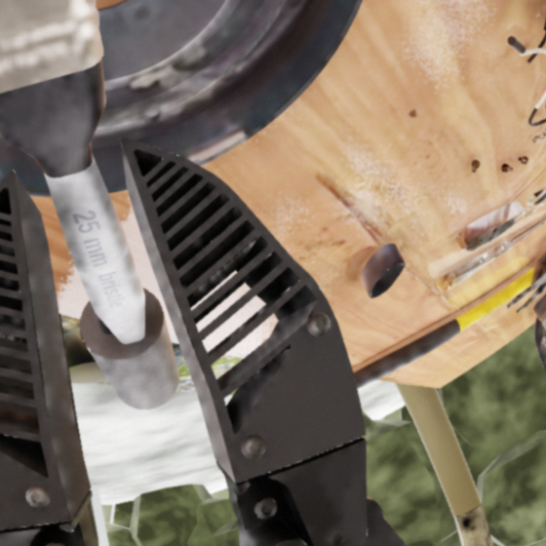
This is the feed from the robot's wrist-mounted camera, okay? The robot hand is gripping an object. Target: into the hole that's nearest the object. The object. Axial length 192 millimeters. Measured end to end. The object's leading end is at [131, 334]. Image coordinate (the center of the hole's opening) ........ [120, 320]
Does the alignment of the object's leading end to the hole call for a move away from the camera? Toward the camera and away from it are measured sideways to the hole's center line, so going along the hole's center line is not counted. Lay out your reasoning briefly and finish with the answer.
Leading end at [131, 334], hole at [120, 320]
Gap along the axis ≈ 3.4 mm
Pushed straight in, it lands at [133, 338]
Its miss has a component of 21.1 px towards the camera
Scale that way ≈ 2.53 px/mm
Offset = 21.1 / 2.53 = 8.3 mm
So: Yes

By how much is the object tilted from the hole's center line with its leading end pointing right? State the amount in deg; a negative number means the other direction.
-1

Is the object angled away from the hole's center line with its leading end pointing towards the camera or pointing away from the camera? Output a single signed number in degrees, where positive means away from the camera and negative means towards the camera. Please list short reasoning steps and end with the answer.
Leading end at [131, 334]
50 mm back along its center line: [107, 269]
If it were straight, that would be at [99, 255]
The difference has a component of 15.3 px towards the camera
At about 3.21 px/mm, that's 15.3 / 3.21 = 4.8 mm
Its back end leans asin(4.8 / 50) = 6° that way, so its leading end points away from the camera
So: 6

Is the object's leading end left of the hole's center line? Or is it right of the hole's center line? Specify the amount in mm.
Right, 1.5 mm
